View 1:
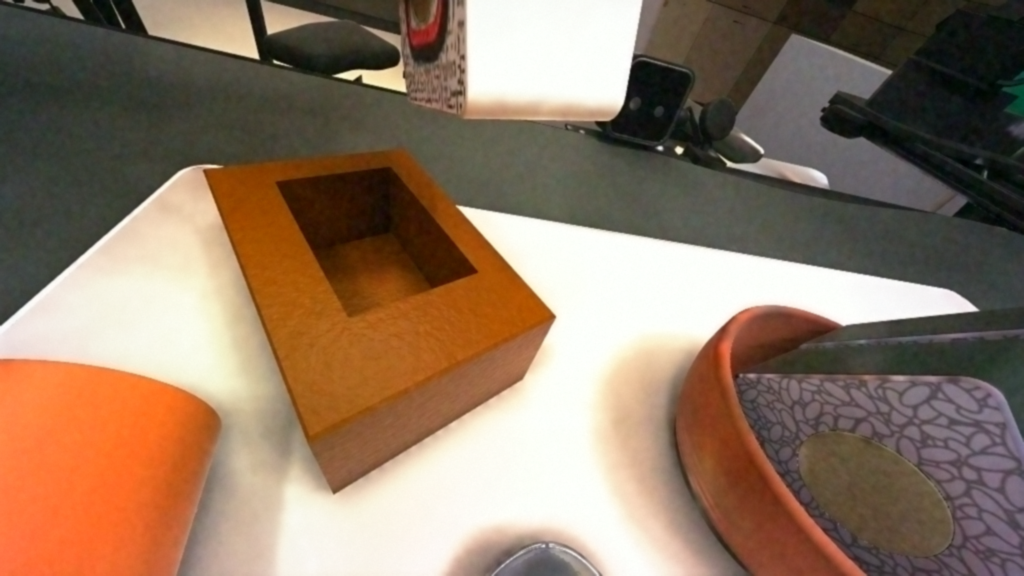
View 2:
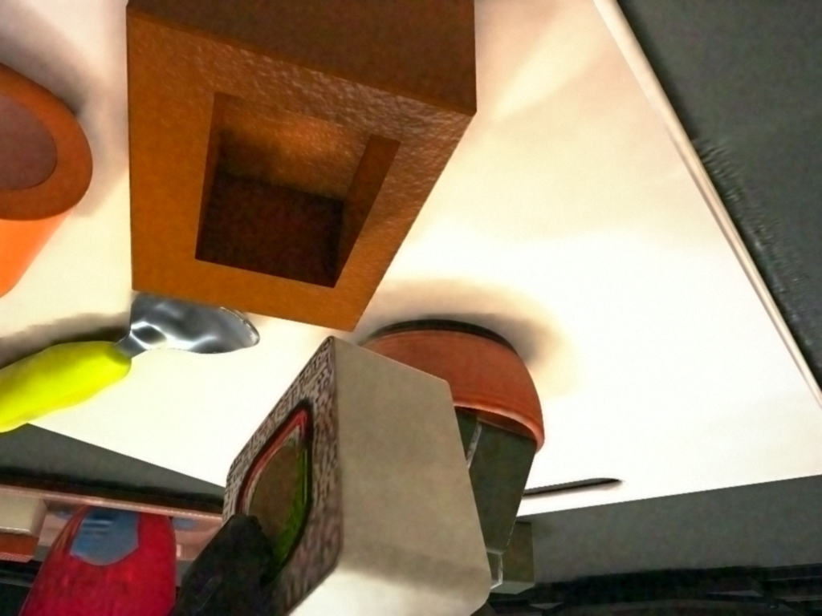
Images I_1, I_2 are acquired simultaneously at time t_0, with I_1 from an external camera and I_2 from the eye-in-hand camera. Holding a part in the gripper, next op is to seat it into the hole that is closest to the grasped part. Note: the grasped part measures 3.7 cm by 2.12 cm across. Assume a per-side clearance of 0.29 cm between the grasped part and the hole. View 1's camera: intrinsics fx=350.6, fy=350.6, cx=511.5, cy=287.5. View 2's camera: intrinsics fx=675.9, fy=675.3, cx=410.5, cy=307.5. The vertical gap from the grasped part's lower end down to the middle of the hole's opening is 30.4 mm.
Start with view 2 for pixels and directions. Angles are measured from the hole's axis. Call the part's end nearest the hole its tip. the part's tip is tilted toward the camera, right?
no

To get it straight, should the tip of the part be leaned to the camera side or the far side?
Lean it 20° to the camera side.

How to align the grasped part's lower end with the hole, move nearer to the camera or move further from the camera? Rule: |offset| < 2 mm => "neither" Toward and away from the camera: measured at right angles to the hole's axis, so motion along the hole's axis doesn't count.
nearer

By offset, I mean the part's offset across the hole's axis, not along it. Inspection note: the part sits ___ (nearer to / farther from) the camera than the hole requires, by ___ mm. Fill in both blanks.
Farther from, 16.6 mm

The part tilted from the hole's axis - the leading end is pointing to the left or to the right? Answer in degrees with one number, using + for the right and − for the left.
-5

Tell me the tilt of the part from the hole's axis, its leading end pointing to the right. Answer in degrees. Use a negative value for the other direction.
-5

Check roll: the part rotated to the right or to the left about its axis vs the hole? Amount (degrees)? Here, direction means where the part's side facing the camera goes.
right, 16°

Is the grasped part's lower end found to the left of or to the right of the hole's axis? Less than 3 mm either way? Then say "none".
right

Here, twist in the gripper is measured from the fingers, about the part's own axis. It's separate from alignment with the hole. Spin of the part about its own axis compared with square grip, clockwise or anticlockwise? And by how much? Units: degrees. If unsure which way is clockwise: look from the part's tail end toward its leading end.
clockwise, 1°
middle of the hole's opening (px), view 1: (374, 225)
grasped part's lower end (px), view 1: (494, 111)
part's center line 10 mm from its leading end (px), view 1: (495, 35)
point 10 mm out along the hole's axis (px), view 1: (372, 185)
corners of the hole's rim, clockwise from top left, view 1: (274, 181), (390, 166), (479, 272), (348, 318)
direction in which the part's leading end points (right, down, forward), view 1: [-0.04, 0.87, 0.49]
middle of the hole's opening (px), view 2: (285, 207)
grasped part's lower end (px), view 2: (333, 422)
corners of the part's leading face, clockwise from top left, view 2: (331, 328), (446, 374), (334, 495), (228, 466)
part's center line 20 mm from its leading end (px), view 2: (337, 528)
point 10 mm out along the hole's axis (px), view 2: (277, 256)
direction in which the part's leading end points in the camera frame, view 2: [-0.12, -0.64, 0.76]
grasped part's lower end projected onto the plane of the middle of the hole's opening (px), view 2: (348, 272)
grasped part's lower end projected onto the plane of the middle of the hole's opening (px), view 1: (466, 251)
